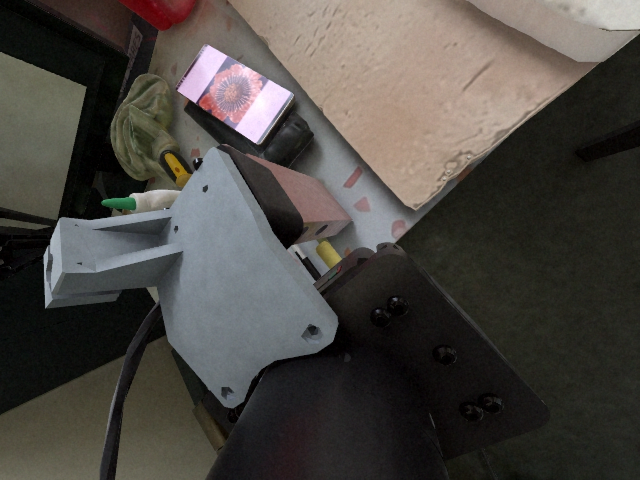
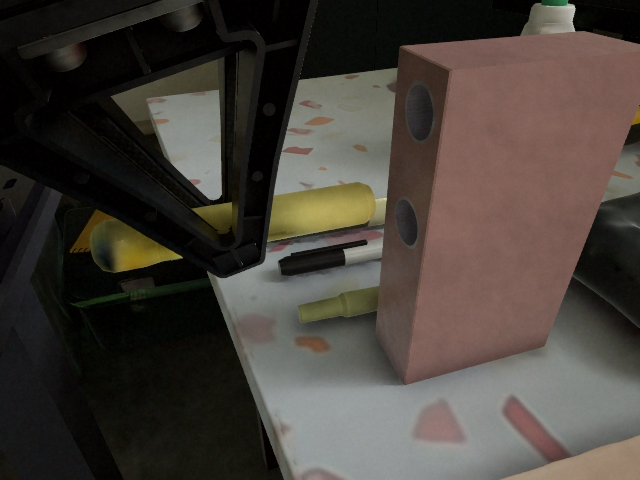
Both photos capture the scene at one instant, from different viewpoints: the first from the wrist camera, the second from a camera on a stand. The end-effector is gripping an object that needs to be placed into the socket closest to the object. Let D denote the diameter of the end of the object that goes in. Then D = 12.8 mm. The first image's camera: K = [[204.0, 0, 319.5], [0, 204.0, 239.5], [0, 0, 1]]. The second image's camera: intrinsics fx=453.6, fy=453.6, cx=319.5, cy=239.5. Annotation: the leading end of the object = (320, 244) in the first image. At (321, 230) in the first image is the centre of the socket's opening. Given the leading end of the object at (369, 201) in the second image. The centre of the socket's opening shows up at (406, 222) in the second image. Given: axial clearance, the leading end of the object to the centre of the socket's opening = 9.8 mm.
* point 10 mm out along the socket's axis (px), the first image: (328, 239)
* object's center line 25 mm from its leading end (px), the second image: (290, 215)
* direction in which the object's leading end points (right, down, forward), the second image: [0.95, -0.18, 0.26]
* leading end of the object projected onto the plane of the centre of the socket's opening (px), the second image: (398, 196)
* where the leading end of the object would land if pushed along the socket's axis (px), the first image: (313, 235)
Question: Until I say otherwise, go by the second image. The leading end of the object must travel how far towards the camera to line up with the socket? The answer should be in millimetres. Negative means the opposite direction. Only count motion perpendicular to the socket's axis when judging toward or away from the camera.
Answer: 2.2
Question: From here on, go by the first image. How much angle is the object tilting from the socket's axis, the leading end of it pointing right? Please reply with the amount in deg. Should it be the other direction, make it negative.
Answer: -1
